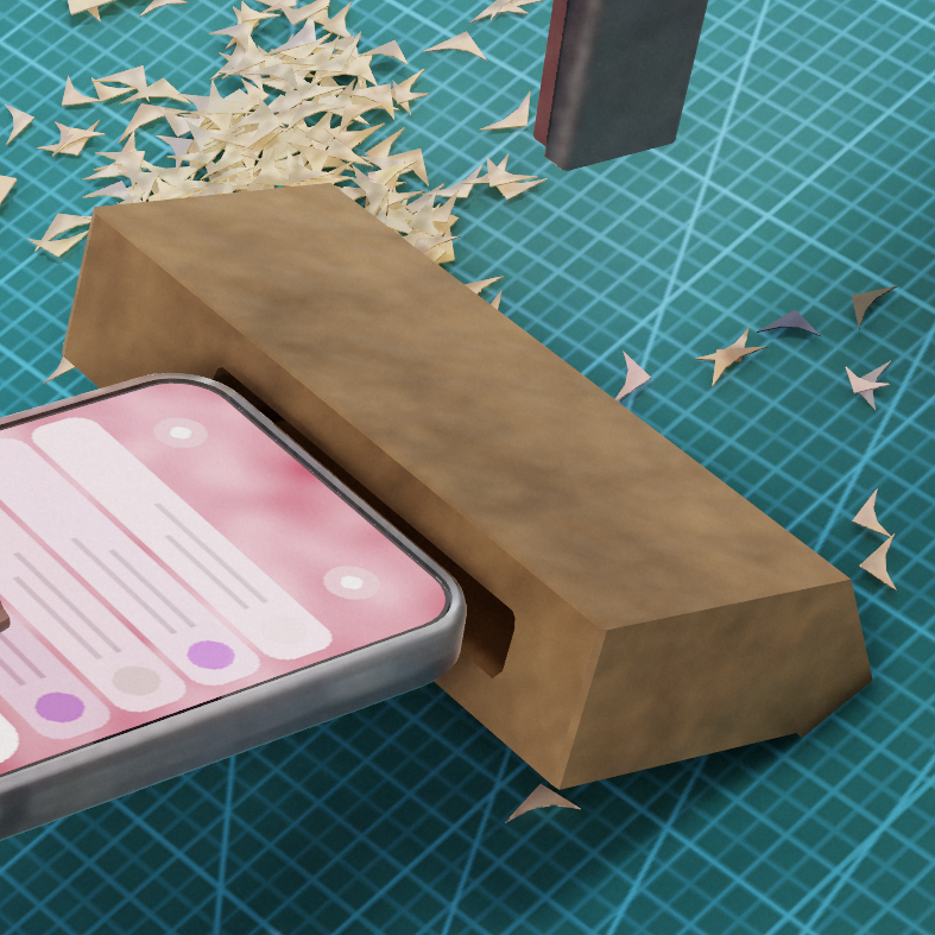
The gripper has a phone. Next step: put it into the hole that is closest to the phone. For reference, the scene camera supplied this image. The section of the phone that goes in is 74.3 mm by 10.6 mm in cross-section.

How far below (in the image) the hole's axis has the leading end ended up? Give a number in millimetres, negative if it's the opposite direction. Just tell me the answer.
-1.9
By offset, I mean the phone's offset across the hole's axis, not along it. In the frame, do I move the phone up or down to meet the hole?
down
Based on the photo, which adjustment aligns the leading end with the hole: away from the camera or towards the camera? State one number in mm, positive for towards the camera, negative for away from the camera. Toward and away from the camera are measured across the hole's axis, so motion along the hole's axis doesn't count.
-1.1
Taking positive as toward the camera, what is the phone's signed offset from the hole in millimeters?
+1.1 mm
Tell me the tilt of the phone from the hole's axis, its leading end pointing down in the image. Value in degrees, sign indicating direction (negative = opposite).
-7
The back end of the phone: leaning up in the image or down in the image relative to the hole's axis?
Down
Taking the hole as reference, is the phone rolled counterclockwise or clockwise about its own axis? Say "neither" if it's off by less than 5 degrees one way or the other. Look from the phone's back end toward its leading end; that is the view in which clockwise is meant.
neither
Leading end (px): (341, 506)
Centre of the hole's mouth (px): (352, 517)
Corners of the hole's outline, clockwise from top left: (217, 362), (518, 615), (498, 684), (201, 427)
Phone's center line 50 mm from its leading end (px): (59, 598)
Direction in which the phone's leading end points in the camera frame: [0.79, -0.24, 0.57]
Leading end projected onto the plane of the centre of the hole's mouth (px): (355, 504)
